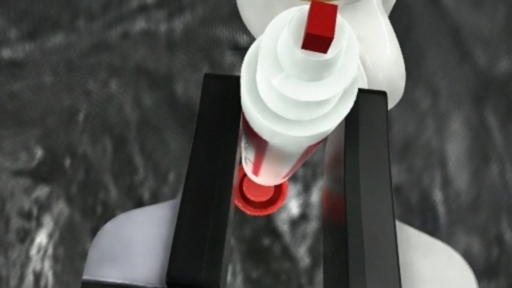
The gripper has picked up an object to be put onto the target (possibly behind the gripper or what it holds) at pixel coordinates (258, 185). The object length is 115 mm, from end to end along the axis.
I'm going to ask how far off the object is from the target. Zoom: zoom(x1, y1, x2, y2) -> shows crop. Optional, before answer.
zoom(220, 70, 380, 230)
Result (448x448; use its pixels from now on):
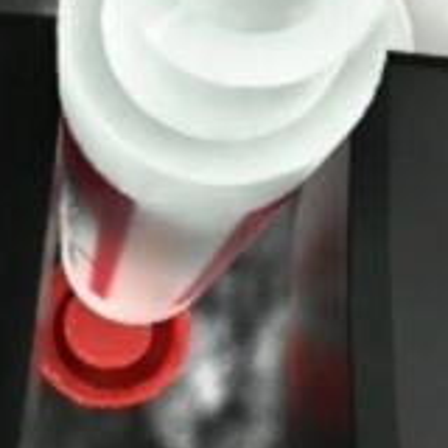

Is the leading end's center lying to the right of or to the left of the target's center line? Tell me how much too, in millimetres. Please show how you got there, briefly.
Leading end at (137, 249), target at (106, 324)
Gap along the axis ≈ 1.3 mm
Pushed straight on, it lands at (137, 250)
Its miss has a component of 31.1 px right
Scale that way ≈ 8.9 px/mm
Offset = 31.1 / 8.9 = 3.5 mm
Final answer: Right, 3.5 mm

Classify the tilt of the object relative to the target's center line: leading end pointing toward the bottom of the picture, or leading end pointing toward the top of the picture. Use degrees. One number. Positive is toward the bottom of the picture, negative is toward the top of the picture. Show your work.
Leading end at (137, 249)
50 mm back along its center line: (167, 169)
If it were straight, that would be at (111, 187)
The difference has a component of 17.6 px toward the top of the picture
At about 12.59 px/mm, that's 17.6 / 12.59 = 1.4 mm
Its rear end leans asin(1.4 / 50) = 2° that way, so its leading end points toward the bottom of the picture
Final answer: 2

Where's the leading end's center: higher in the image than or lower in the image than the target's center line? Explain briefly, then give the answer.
Leading end at (137, 249), target at (106, 324)
Gap along the axis ≈ 1.3 mm
Pushed straight on, it lands at (137, 250)
Its miss has a component of 73.6 px toward the top of the picture
Scale that way ≈ 8.9 px/mm
Offset = 73.6 / 8.9 = 8.3 mm
Final answer: Higher
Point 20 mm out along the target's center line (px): (94, 314)
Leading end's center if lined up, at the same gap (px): (106, 323)
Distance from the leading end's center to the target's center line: 9.0 mm
